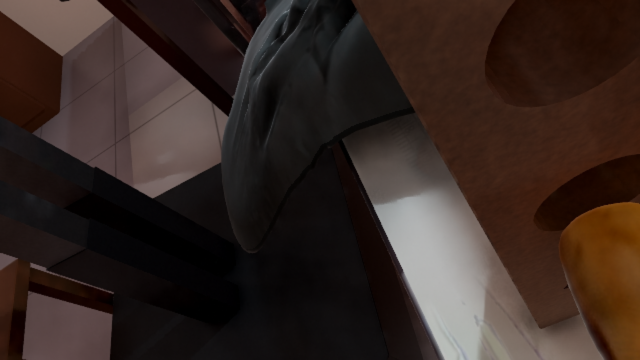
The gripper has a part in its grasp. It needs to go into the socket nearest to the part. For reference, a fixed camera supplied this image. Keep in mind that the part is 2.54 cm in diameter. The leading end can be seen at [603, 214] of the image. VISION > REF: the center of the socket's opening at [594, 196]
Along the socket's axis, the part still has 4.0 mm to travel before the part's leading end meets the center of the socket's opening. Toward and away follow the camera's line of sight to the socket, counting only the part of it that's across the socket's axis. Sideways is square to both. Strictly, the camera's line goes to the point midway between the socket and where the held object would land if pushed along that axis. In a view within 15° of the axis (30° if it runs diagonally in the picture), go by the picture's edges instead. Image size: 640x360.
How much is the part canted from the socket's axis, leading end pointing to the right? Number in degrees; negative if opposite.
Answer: +10.8

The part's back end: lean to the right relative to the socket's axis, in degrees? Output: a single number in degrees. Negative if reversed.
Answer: -10.8

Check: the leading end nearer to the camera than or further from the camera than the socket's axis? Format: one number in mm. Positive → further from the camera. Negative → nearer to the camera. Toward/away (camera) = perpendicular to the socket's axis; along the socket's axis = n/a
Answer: +2.3
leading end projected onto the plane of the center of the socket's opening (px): [593, 200]
